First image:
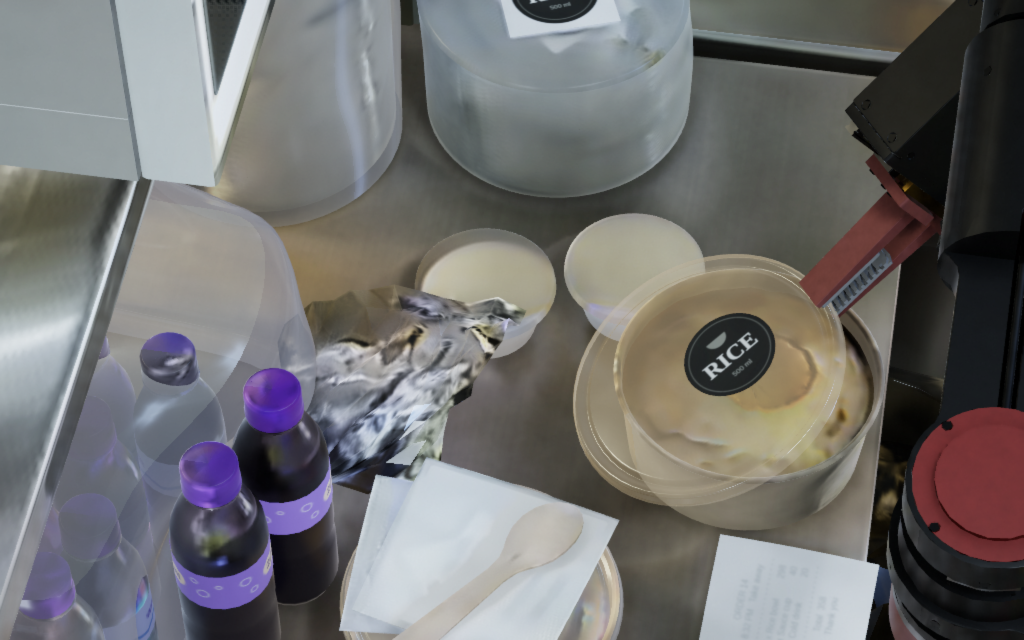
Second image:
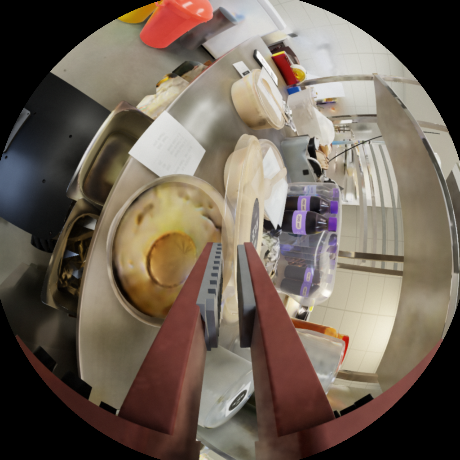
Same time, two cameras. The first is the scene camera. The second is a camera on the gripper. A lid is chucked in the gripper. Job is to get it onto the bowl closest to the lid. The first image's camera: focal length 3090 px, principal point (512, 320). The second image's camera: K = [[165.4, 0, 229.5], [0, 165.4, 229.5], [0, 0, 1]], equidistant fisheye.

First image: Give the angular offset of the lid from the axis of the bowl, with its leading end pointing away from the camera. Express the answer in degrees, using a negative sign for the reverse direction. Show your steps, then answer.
Leading end at (708, 379)
10 mm back along its center line: (701, 369)
If it were straight, that would be at (708, 367)
The difference has a component of 1.6 px towards the camera
At about 1.54 px/mm, that's 1.6 / 1.54 = 1.0 mm
Its back end leans asin(1.0 / 10) = 6° that way, so its leading end points away from the camera
Answer: +6

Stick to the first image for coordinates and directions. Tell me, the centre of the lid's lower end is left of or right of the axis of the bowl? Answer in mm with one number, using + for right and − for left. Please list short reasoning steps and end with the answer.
Leading end at (708, 379), bowl at (749, 371)
Gap along the axis ≈ 40.9 mm
Pushed straight on, it lands at (704, 426)
Its miss has a component of 39.9 px left
Scale that way ≈ 1.89 px/mm
Offset = 39.9 / 1.89 = 21.1 mm
Answer: -21.1

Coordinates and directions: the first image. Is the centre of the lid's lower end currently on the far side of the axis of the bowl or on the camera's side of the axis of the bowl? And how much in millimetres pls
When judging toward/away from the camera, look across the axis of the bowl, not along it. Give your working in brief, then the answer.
The first image: leading end at (708, 379), bowl at (749, 371)
The second image: leading end at (249, 225), bowl at (189, 256)
Let g be the gap along the axis, d the offset away from the first image's camera, and s the offset to the right in the first image
s ≈ -21.2 mm
In the first image it looks -5.7 mm out along the axis: 0.61 g + 0.79 d + 0.01 s = -5.7
In the second image it looks -39.6 mm across the axis (down is positive): 1.0 d + 0.05 s = -39.6
Solving: g = 40.9 mm, d = -38.5 mm
Answer: Camera's side, 38.5 mm

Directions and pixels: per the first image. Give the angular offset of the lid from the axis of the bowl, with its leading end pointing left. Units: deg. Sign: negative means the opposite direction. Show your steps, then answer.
Leading end at (708, 379)
10 mm back along its center line: (701, 369)
If it were straight, that would be at (708, 367)
The difference has a component of 7.3 px left
At about 1.95 px/mm, that's 7.3 / 1.95 = 3.7 mm
Its back end leans asin(3.7 / 10) = 22° that way, so its leading end points right
Answer: -22
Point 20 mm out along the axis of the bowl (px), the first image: (750, 348)
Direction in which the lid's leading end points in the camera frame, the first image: [0.39, 0.52, 0.76]
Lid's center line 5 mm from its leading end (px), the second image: (255, 225)
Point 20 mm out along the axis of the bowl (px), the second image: (204, 260)
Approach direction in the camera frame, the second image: [-0.78, -0.07, 0.62]
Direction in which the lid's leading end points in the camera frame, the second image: [-0.96, -0.08, 0.27]
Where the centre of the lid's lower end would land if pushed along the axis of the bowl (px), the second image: (215, 222)

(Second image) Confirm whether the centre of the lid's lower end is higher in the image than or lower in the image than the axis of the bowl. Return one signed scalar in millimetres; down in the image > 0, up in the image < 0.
-35.3

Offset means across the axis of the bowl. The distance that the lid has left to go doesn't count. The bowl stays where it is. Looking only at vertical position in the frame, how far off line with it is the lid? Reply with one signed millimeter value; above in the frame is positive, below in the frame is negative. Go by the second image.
+35.3 mm
